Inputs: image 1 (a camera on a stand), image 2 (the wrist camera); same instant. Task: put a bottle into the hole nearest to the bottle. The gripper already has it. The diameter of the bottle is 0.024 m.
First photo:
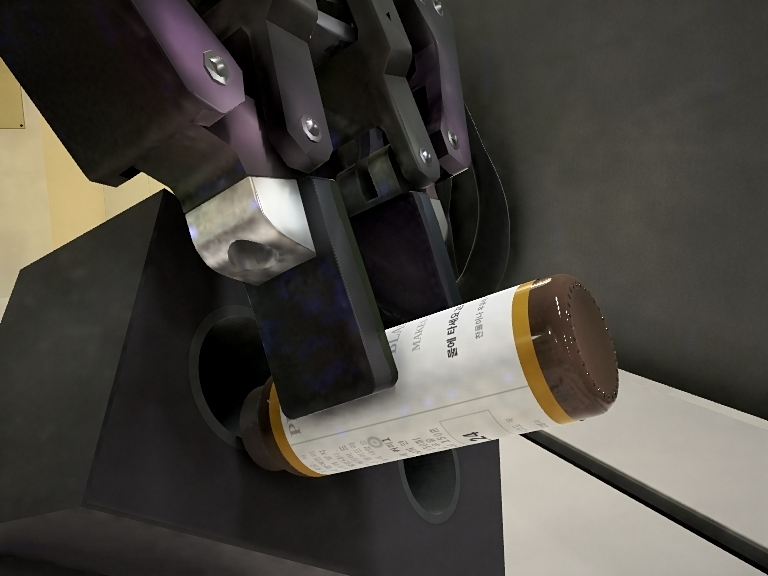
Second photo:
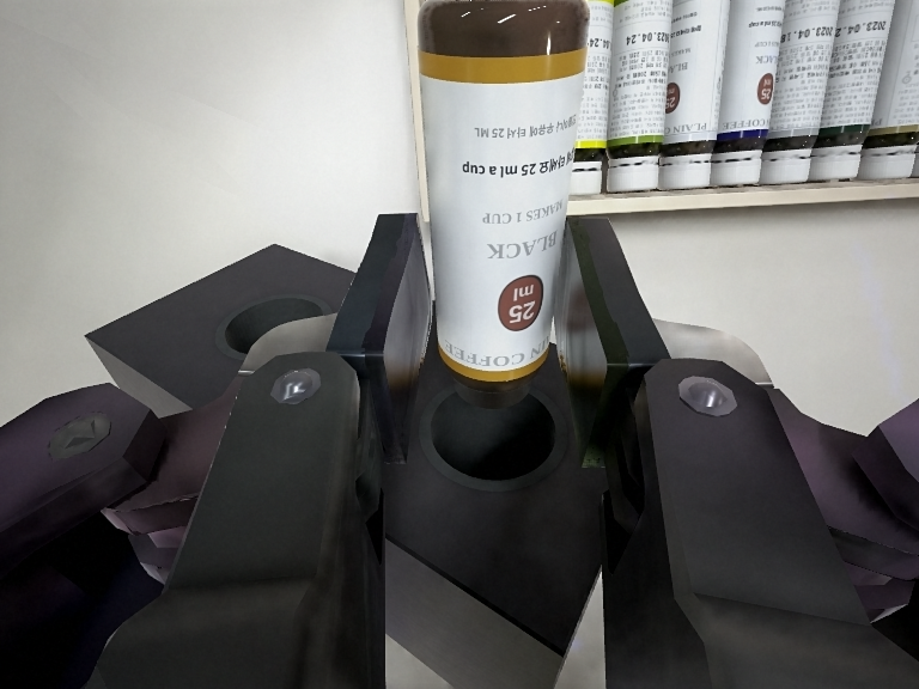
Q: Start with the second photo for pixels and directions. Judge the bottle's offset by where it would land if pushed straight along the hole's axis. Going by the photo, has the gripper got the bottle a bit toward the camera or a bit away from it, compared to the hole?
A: A bit away from the camera, 12 mm.

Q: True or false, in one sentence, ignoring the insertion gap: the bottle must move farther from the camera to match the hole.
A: False, it must not move farther from the camera.
